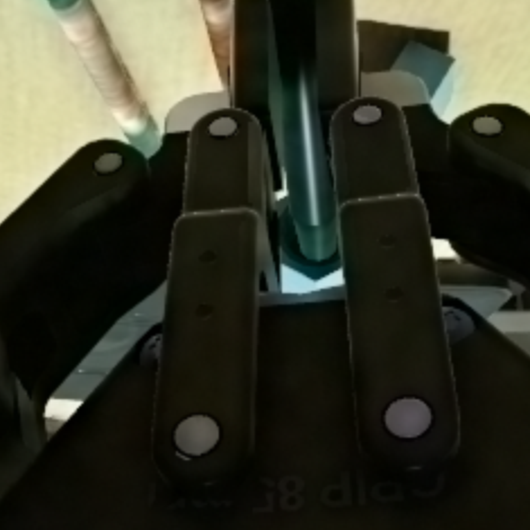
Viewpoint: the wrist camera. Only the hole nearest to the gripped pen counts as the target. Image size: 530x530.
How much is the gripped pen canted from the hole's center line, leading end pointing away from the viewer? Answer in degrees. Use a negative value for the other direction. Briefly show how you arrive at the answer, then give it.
Leading end at (318, 247)
50 mm back along its center line: (302, 87)
If it were straight, that would be at (307, 141)
The difference has a component of 60.6 px away from the viewer
At about 4.1 px/mm, that's 60.6 / 4.1 = 14.8 mm
Its tail end leans asin(14.8 / 50) = 17° that way, so its leading end points toward the viewer
Answer: -17
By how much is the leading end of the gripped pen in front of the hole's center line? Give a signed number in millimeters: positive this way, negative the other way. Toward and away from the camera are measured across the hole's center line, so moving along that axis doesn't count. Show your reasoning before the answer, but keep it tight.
Leading end at (318, 247), hole at (316, 229)
Gap along the axis ≈ 2.6 mm
Pushed straight in, it lands at (319, 251)
Its miss has a component of 22.3 px toward the viewer
Scale that way ≈ 3.63 px/mm
Offset = 22.3 / 3.63 = 6.1 mm
Answer: 6.1
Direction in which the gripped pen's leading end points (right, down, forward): [0.10, 0.81, 0.58]
